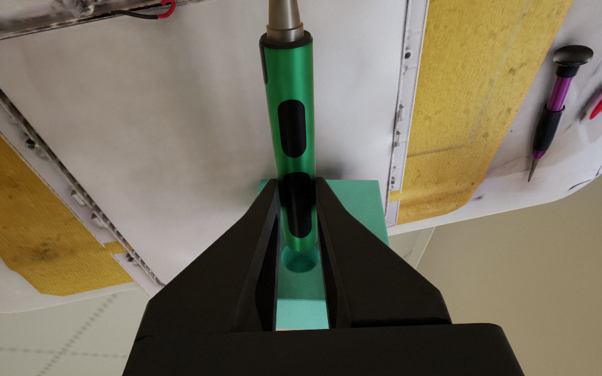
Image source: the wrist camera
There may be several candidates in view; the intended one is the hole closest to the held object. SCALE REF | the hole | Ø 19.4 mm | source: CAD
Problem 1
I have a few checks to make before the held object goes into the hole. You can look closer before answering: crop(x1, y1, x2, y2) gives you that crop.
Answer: crop(200, 140, 380, 320)
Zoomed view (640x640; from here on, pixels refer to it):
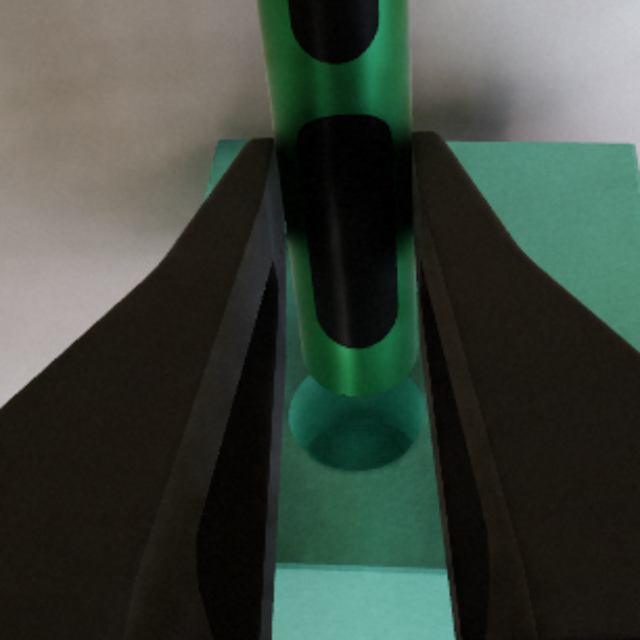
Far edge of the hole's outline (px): (352, 357)
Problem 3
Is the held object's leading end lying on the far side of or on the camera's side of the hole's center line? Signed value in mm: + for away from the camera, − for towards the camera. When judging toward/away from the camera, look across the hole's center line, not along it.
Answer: +3.6
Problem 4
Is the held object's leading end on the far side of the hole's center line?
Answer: Yes
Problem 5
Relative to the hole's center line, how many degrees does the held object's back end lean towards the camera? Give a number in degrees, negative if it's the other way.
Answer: 0
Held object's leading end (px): (360, 353)
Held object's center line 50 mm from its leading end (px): (338, 71)
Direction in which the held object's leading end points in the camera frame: [0.05, 0.73, 0.68]
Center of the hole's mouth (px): (356, 412)
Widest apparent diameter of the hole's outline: 135 px
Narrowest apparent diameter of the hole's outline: 113 px
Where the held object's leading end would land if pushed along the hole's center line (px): (362, 390)
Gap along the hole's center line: 8.9 mm
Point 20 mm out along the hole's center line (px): (349, 323)
